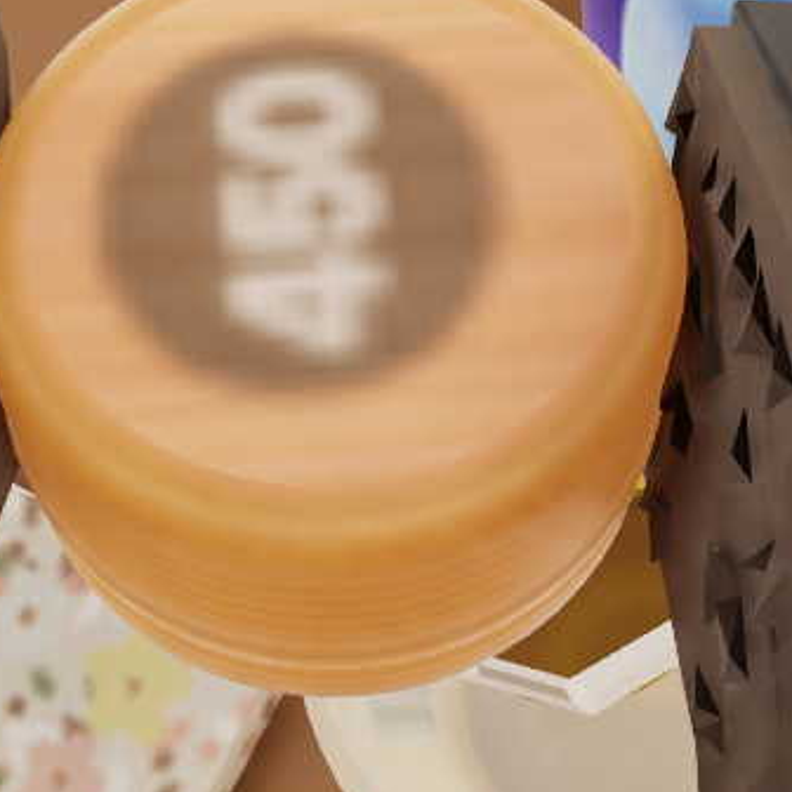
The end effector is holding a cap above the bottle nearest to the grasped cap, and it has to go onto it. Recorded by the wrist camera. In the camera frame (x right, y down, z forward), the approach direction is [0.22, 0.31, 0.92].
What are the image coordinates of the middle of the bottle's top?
(545,510)
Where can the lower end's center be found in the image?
(336,393)
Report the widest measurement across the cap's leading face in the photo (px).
615
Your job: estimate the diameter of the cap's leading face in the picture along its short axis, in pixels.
559
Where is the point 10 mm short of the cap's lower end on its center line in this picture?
(331,302)
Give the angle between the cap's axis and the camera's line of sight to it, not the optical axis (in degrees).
25
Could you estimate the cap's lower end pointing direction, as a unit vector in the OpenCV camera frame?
[0.02, 0.49, 0.87]
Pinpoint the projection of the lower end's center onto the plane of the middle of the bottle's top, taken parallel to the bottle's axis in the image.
(454,518)
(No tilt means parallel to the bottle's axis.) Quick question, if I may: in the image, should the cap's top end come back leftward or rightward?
It should come back 11° leftward.
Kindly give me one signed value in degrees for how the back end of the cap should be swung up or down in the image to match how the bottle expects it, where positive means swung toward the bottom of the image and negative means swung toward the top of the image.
+11°
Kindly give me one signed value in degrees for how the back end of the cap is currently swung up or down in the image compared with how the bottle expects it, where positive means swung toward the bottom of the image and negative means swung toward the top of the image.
-11°
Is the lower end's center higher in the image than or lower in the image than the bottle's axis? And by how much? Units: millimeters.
0.3 mm lower
